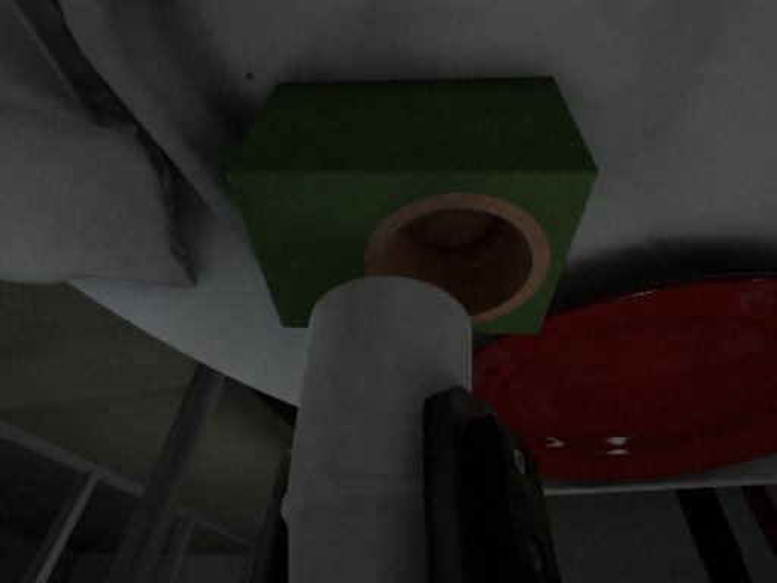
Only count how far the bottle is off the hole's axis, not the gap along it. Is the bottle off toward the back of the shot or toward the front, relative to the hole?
Toward the back

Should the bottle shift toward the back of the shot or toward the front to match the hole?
Toward the front

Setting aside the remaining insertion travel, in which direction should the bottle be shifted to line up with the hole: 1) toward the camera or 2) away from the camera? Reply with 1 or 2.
1

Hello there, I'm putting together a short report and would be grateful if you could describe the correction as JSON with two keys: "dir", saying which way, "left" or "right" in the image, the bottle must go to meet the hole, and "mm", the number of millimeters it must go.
{"dir": "right", "mm": 19}

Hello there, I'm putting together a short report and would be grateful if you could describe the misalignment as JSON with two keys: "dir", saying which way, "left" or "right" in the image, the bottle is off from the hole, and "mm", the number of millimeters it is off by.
{"dir": "left", "mm": 19}

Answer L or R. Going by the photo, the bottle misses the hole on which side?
L
